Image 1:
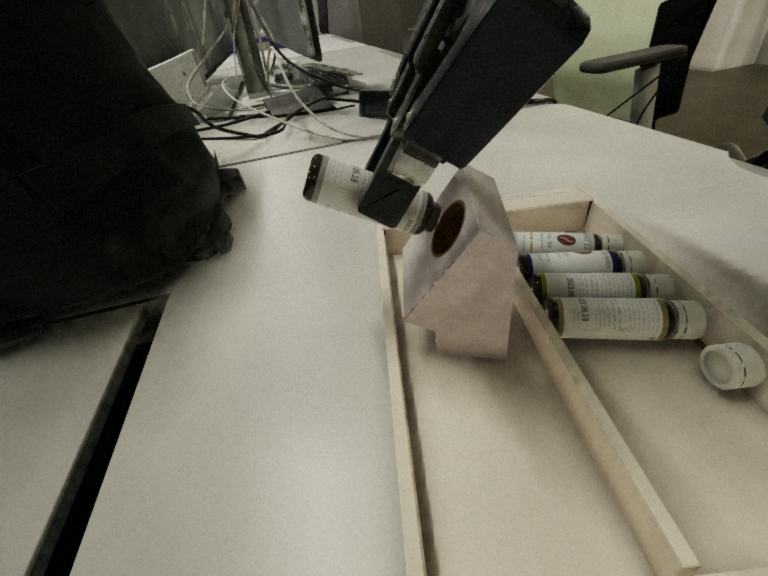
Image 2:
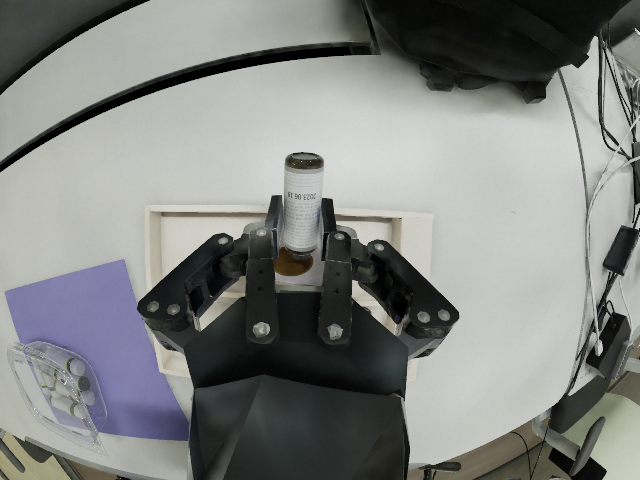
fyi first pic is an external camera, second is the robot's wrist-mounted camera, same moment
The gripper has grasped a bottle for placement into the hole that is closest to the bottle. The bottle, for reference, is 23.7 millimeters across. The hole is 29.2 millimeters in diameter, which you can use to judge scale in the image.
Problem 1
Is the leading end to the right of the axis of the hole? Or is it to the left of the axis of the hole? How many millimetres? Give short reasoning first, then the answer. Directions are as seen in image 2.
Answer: Leading end at [300, 253], hole at [290, 260]
Gap along the axis ≈ 7.0 mm
Pushed straight in, it lands at [300, 260]
Its miss has a component of 9.6 px to the right
Scale that way ≈ 1.4 px/mm
Offset = 9.6 / 1.4 = 6.9 mm
Answer: right, 6.9 mm

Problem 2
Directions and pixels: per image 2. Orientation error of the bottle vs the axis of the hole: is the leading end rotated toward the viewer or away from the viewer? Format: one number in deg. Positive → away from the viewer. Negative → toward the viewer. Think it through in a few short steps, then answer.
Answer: If it were straight, the bottle would be seen about 49° from end-on
It's seen about 55° from end-on
Its back end leans 55 - 49 = 6° away from the viewer, so its leading end points toward the viewer
Answer: -6
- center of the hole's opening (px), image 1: [447, 228]
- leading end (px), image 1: [434, 218]
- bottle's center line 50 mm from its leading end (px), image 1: [344, 188]
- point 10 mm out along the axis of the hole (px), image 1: [431, 221]
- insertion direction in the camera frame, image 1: [0.89, 0.33, 0.31]
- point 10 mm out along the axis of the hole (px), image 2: [290, 249]
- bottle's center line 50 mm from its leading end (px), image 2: [303, 185]
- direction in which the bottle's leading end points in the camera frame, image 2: [-0.07, 0.84, 0.53]
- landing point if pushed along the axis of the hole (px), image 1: [445, 223]
